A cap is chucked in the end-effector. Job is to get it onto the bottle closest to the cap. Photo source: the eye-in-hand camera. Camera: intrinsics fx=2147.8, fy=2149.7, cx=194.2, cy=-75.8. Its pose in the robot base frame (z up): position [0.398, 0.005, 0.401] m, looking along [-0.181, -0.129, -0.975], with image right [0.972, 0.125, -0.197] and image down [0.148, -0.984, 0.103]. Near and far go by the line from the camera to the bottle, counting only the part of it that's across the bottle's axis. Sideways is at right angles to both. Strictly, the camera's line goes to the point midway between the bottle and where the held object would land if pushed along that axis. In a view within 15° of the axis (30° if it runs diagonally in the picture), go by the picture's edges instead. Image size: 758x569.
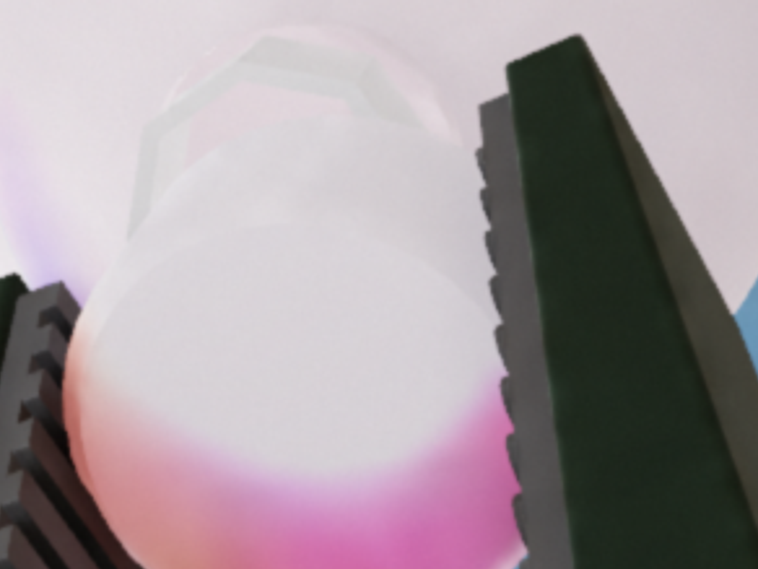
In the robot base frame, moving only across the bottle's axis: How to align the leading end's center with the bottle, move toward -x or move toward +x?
-x
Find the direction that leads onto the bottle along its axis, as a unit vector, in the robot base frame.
[0.00, 0.00, -1.00]
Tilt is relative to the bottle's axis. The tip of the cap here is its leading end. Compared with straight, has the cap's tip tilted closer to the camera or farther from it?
Closer to the camera.
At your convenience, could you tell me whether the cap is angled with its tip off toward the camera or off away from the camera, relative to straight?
Toward
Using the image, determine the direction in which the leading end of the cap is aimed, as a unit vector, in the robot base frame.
[0.01, 0.07, -1.00]
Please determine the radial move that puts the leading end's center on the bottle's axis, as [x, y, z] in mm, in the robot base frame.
[-8.5, -0.4, 0.0]
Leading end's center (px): (346,325)
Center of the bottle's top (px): (274,211)
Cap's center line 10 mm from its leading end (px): (320,388)
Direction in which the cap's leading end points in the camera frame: [0.21, -0.18, 0.96]
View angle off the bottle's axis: 16°
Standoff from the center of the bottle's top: 25 mm
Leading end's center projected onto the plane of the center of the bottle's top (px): (390,226)
